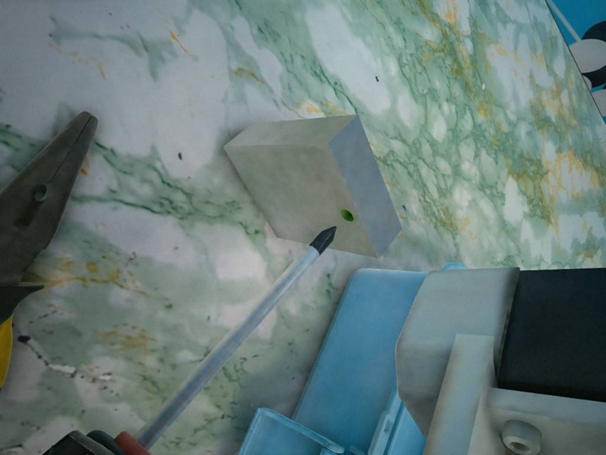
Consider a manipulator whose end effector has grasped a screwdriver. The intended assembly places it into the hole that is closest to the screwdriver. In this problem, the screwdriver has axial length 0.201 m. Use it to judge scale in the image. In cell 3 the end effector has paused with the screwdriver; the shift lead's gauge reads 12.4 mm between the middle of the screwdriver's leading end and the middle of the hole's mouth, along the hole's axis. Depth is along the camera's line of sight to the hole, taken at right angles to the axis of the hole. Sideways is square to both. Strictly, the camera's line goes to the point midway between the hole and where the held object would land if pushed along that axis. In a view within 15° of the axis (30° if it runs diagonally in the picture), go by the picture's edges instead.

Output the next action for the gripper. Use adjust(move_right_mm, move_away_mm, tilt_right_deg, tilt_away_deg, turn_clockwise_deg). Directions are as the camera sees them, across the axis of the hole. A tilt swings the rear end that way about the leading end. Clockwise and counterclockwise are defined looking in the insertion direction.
adjust(0.5, 7.4, 1, 1, 0)
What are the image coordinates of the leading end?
(335, 226)
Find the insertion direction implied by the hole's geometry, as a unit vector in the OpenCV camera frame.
[0.60, -0.65, 0.47]
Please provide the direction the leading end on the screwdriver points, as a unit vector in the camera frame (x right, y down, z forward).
[0.61, -0.63, 0.48]
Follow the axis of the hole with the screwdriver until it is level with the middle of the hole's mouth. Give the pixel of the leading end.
(352, 207)
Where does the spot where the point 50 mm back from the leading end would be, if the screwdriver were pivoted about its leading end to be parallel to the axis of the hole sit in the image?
(254, 319)
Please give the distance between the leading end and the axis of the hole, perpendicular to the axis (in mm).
7 mm
